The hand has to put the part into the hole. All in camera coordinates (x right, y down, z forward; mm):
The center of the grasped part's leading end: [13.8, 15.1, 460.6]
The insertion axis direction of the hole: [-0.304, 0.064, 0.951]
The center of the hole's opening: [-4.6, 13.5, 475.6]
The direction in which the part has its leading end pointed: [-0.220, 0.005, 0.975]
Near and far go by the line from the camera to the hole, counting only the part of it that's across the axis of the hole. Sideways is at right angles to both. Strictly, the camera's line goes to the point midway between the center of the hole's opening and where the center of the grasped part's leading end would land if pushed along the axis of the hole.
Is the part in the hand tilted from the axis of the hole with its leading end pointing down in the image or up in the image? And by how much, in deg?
3° up

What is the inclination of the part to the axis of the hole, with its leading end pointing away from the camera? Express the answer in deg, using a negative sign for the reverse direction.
5

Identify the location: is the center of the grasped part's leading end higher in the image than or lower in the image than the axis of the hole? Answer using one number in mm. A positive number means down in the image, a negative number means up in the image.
4

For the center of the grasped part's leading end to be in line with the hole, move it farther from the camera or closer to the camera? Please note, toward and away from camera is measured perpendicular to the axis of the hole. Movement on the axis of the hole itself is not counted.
closer
